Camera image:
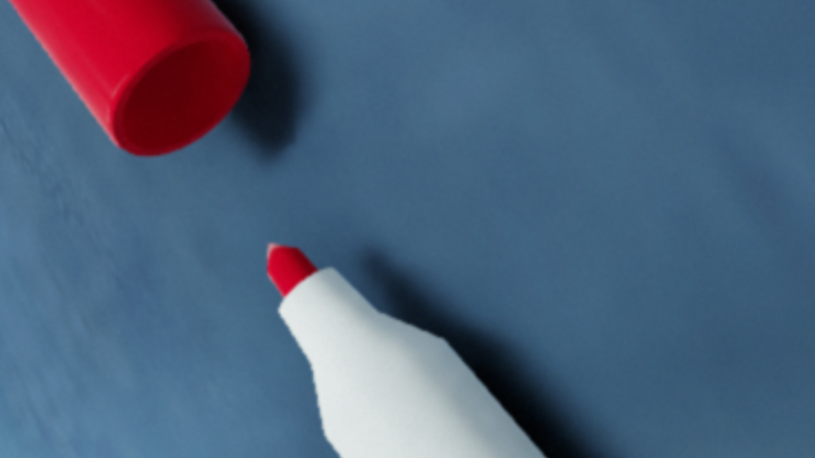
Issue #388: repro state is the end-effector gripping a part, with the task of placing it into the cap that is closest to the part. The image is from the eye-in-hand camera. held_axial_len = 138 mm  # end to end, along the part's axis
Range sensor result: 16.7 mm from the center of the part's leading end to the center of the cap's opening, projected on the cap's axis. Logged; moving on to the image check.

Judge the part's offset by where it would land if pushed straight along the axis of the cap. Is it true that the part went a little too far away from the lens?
Yes
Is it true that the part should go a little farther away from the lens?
No
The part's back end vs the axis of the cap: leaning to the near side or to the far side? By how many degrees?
0°
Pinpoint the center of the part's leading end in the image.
(268, 243)
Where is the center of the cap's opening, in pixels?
(184, 97)
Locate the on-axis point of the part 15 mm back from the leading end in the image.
(361, 359)
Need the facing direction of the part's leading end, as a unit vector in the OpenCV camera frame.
[-0.59, -0.73, 0.35]
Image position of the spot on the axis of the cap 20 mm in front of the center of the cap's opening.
(298, 239)
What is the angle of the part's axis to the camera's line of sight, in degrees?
67
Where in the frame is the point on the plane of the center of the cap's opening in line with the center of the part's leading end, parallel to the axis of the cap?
(179, 130)
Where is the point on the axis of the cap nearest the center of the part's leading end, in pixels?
(278, 214)
